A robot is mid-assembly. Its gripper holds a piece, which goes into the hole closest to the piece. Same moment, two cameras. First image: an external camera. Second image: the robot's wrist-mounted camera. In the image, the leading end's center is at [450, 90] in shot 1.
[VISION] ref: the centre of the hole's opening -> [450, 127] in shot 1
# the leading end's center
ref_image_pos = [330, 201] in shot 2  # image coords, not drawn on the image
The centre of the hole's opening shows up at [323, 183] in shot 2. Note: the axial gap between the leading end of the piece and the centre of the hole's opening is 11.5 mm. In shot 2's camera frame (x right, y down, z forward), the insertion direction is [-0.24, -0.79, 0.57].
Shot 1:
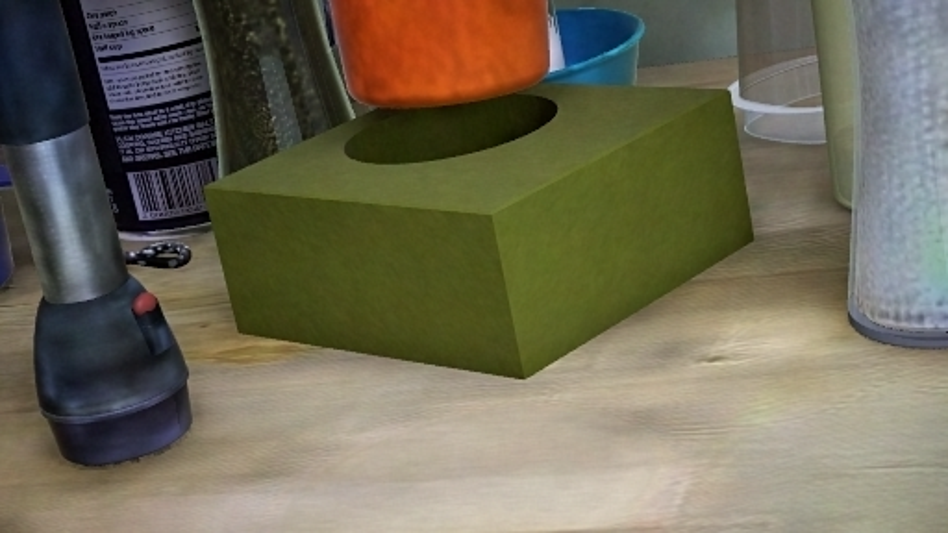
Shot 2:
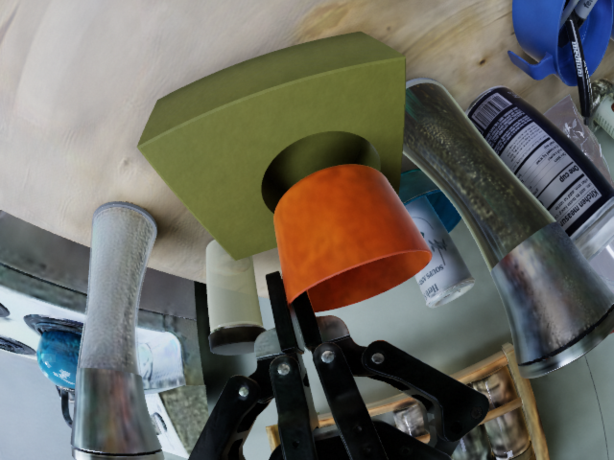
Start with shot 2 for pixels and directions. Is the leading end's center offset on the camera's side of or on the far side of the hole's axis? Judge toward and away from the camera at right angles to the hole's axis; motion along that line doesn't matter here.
far side
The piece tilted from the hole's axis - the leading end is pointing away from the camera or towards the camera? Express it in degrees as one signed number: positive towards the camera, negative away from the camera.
+6
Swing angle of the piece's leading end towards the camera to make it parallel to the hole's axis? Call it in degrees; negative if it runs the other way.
-6
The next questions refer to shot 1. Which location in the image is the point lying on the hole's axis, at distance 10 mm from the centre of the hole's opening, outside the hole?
[444, 98]
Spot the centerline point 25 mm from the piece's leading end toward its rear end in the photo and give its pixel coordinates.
[441, 14]
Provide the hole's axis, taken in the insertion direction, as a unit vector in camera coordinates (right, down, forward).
[0.19, 0.93, 0.32]
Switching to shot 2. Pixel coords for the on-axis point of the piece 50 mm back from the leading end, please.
[362, 286]
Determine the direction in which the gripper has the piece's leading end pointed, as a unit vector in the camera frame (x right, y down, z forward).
[-0.27, -0.84, 0.47]
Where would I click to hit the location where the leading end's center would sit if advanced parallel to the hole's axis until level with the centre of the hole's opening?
[324, 187]
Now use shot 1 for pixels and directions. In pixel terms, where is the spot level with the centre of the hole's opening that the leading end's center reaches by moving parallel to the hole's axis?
[457, 124]
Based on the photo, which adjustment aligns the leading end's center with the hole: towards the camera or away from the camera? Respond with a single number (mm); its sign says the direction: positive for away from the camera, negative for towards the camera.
-2.6
